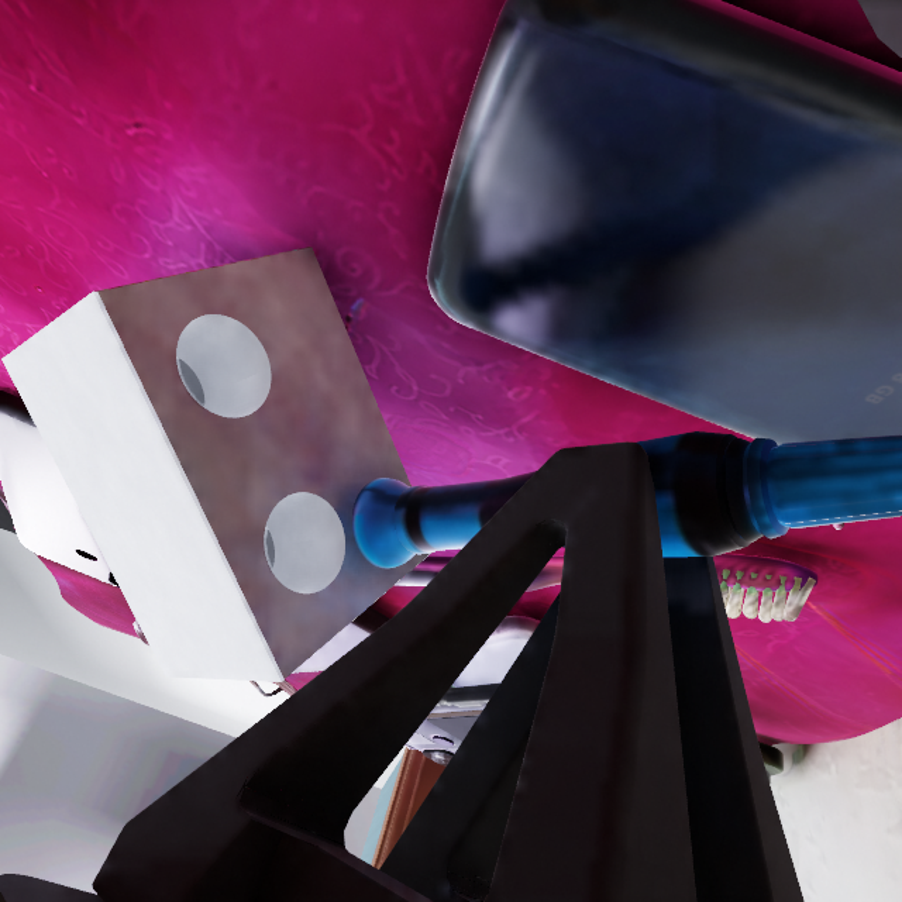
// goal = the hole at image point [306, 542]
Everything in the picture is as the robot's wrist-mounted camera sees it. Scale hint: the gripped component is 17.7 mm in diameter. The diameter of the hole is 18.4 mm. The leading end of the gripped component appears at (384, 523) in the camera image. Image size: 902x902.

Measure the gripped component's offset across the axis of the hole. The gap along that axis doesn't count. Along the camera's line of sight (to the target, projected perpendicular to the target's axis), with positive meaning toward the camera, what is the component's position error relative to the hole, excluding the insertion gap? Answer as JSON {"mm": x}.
{"mm": -15.9}
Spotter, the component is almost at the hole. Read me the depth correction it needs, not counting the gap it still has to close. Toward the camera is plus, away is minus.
+15.9 mm
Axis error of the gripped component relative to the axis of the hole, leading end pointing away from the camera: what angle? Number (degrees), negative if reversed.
2
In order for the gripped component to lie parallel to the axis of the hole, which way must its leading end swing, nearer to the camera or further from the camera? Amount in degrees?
nearer, 2 degrees
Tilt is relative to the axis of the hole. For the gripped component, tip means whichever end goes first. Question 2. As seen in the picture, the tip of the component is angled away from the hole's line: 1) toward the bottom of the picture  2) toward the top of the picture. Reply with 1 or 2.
2
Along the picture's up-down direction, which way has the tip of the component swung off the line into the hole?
Upward
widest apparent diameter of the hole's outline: 101 px
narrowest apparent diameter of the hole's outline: 81 px
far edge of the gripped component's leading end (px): (415, 518)
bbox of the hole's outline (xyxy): [264, 492, 345, 593]
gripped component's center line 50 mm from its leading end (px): (613, 502)
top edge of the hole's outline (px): (299, 492)
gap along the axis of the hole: 4.4 mm
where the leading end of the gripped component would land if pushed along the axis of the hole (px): (368, 525)
